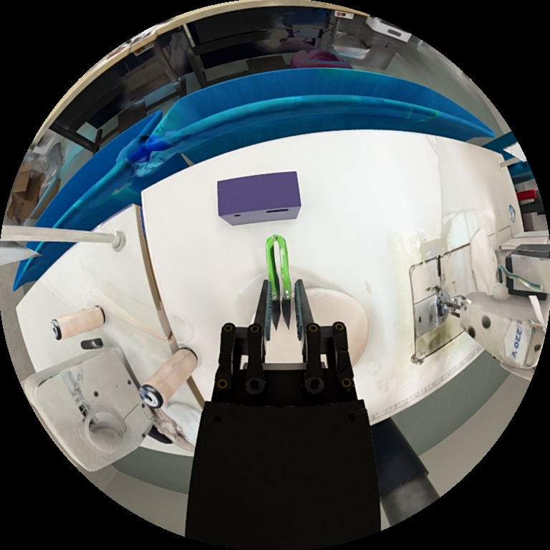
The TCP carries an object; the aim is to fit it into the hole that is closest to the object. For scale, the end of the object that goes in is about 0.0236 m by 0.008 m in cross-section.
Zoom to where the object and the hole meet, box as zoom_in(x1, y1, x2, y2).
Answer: zoom_in(200, 190, 330, 320)
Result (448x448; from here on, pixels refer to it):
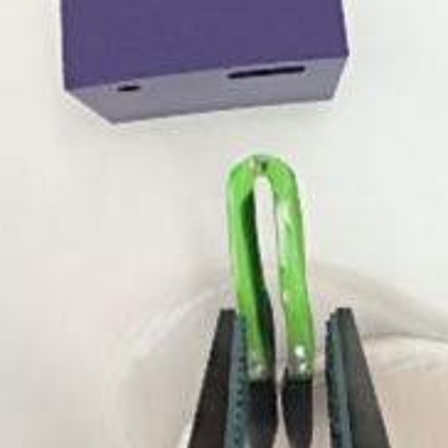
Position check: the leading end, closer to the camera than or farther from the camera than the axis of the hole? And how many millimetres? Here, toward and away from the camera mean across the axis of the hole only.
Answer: Unclear from this view: somewhere between 0.0 mm and 13.0 mm farther. I'd look again from closer, or from another side.
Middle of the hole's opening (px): [265, 72]
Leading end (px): [257, 155]
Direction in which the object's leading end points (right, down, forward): [-0.10, -0.99, -0.07]
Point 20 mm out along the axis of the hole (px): [272, 134]
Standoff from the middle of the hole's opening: 25.6 mm
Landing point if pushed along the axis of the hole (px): [249, 75]
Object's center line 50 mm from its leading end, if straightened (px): [273, 316]
